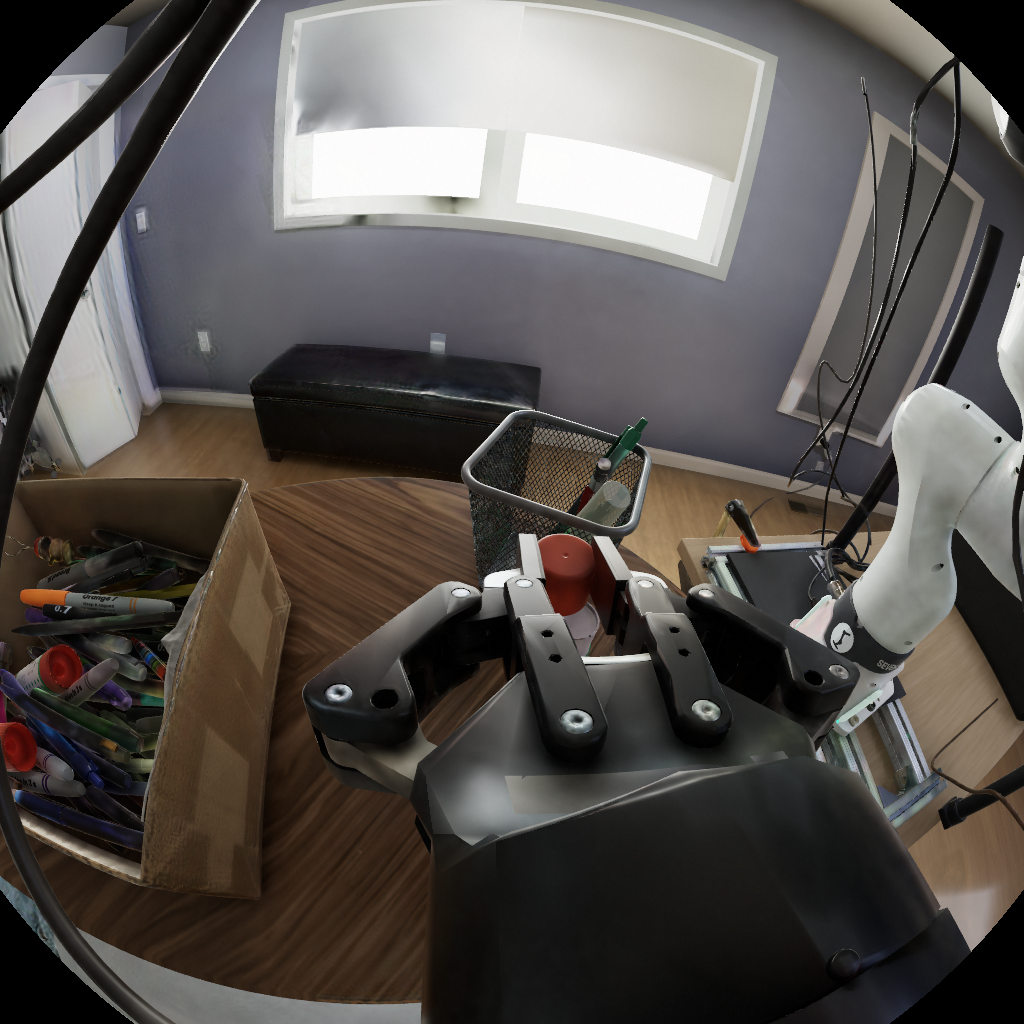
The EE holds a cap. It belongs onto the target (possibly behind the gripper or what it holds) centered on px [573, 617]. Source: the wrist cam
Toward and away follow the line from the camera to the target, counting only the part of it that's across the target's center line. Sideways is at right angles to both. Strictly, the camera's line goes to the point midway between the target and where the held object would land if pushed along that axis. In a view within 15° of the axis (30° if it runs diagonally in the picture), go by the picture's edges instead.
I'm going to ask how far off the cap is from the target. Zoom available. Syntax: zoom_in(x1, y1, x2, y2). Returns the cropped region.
zoom_in(450, 490, 640, 680)
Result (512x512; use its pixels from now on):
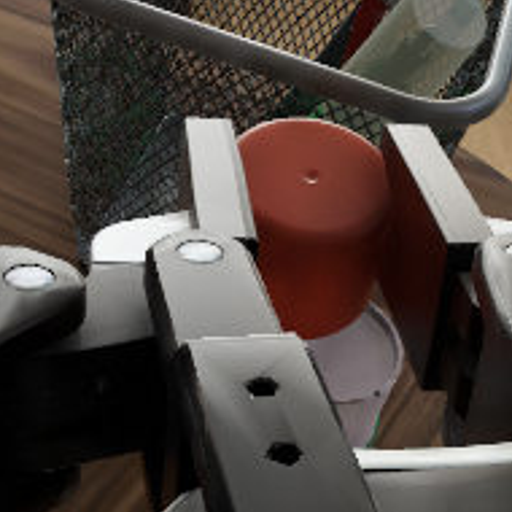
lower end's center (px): (288, 273)
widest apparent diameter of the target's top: 144 px
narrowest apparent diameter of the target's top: 114 px
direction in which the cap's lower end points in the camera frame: [-0.07, 0.77, 0.64]
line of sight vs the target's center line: 38 degrees
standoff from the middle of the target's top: 12.2 mm
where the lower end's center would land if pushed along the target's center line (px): (272, 319)
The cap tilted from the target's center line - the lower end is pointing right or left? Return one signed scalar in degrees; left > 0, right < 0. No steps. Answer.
-4
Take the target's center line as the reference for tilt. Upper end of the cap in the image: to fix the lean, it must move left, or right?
right
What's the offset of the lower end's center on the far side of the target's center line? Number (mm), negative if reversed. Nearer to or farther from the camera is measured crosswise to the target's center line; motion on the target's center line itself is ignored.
0.3
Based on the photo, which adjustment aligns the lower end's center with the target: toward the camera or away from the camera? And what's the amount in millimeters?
0.3 mm toward
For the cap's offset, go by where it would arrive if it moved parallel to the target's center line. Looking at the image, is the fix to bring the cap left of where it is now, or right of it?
The fix is to bring it right.
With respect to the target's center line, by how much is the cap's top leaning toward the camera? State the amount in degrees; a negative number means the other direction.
0
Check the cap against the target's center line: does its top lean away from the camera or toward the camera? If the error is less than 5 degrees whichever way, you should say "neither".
neither
